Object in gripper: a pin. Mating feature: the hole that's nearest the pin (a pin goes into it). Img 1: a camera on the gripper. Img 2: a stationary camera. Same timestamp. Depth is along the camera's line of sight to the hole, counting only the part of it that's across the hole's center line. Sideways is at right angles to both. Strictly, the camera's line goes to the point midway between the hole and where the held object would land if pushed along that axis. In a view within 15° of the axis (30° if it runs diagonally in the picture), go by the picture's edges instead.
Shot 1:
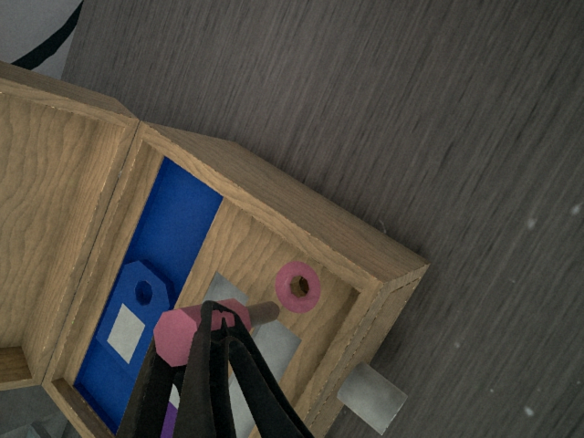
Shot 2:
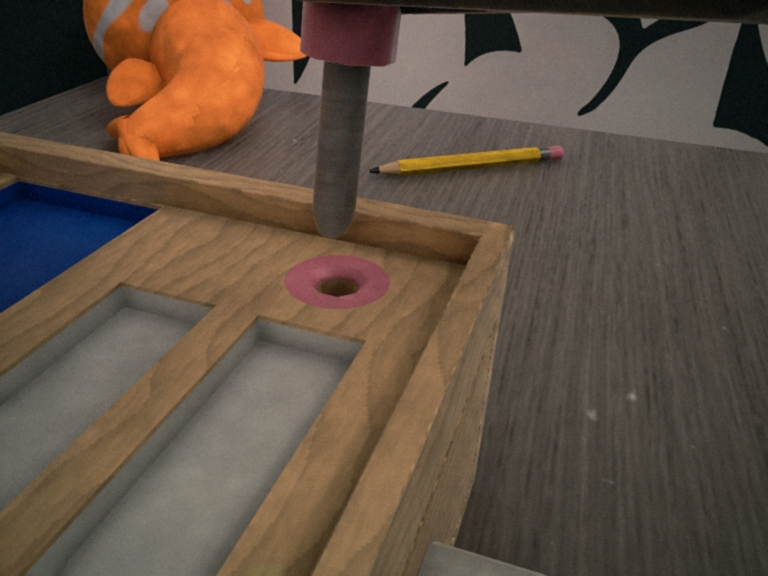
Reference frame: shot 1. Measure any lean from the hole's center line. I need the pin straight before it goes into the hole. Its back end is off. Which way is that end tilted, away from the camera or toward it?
Toward the camera.
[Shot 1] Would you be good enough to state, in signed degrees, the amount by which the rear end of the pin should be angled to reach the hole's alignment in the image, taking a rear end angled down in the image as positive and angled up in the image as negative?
+2°
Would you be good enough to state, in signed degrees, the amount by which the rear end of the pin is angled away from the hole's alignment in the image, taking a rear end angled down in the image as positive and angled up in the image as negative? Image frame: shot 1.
-2°
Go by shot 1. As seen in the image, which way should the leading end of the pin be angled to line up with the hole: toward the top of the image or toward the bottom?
top
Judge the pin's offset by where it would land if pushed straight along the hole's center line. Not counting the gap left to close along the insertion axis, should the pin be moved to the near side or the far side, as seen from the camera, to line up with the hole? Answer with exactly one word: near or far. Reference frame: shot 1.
near
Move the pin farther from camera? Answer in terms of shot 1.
No
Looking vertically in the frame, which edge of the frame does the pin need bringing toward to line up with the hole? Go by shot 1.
The top edge
